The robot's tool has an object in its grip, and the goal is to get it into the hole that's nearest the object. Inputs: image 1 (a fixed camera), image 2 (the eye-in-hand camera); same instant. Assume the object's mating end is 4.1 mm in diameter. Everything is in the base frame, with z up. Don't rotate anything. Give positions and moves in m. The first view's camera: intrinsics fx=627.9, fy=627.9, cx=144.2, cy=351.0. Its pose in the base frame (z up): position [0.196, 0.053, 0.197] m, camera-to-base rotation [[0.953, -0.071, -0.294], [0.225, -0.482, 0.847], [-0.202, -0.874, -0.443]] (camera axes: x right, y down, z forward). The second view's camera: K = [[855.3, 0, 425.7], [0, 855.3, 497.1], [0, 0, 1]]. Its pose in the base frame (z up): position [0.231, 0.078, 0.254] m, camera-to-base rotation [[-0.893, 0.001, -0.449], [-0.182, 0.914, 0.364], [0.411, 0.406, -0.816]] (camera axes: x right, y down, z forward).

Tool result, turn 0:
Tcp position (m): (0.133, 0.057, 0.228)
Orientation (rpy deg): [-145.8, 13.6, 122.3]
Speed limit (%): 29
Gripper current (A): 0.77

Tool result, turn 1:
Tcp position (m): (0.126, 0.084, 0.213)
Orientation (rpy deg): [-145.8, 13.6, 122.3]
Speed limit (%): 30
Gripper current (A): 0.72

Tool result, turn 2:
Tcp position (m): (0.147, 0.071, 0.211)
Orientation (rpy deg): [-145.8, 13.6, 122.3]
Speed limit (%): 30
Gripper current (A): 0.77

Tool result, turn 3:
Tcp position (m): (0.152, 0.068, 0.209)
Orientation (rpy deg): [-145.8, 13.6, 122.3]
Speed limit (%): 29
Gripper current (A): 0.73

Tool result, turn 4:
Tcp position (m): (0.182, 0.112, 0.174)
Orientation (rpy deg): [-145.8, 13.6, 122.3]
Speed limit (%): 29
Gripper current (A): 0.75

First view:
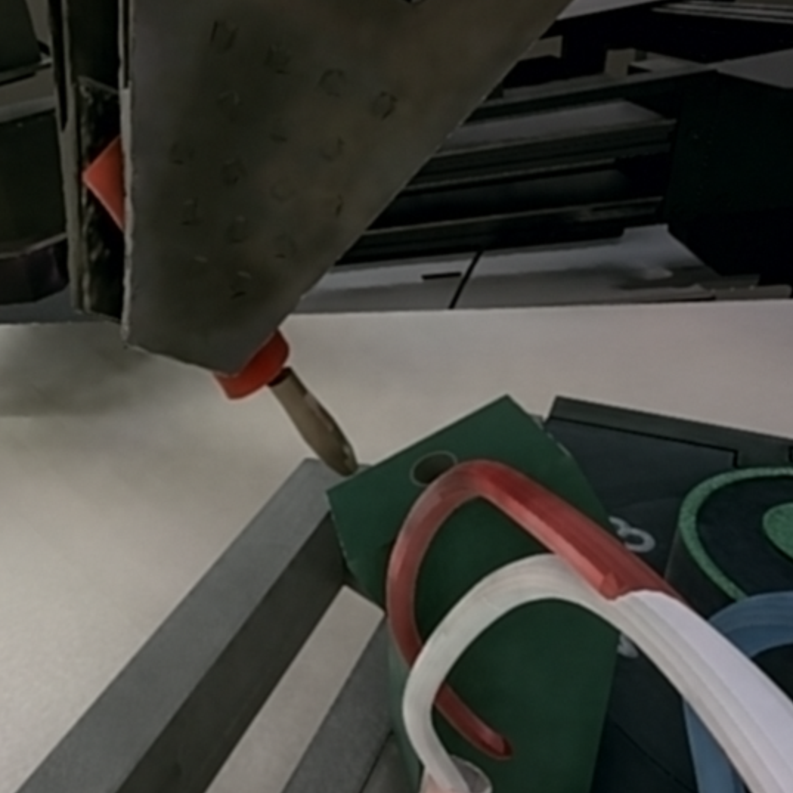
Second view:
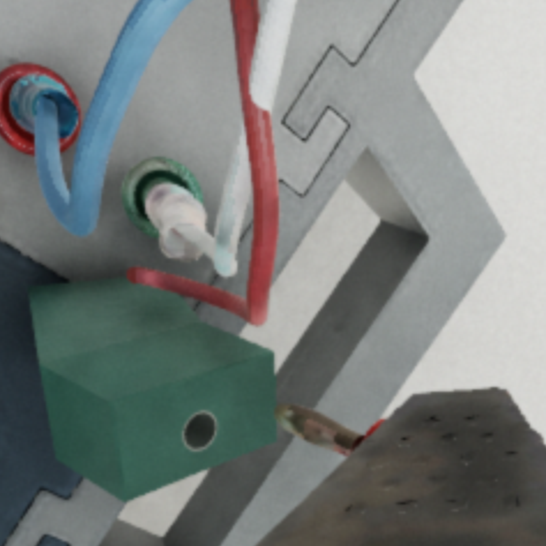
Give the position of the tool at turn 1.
(0.126, 0.084, 0.213)
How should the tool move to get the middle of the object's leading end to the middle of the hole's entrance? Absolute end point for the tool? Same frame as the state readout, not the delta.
(0.192, 0.116, 0.171)
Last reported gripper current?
0.75 A
